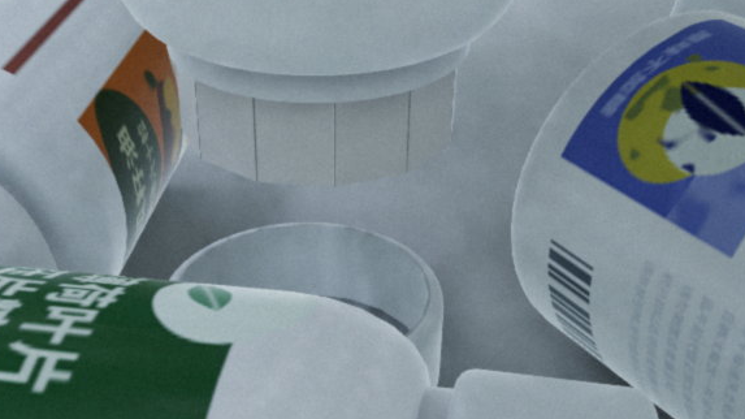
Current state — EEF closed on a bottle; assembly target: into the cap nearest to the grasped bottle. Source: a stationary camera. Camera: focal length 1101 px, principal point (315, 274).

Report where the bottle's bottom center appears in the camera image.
(319, 120)

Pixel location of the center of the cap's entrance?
(300, 291)

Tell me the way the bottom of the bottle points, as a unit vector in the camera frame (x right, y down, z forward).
[0.01, 0.83, 0.56]

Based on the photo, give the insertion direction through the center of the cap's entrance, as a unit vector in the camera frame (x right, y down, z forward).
[0.03, 0.83, 0.55]

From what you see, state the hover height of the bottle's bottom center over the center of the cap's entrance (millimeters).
26.8

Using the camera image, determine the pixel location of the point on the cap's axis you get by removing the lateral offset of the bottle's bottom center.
(291, 115)

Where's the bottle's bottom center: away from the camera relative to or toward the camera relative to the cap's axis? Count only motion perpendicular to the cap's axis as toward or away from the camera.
Toward

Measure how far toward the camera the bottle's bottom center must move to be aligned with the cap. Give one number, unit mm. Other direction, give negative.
-1.7

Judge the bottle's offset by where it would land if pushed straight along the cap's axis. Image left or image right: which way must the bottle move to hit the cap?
Image left

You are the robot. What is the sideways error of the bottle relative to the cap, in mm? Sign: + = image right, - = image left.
+3.4 mm

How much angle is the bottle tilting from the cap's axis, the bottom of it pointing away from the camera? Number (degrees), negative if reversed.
0
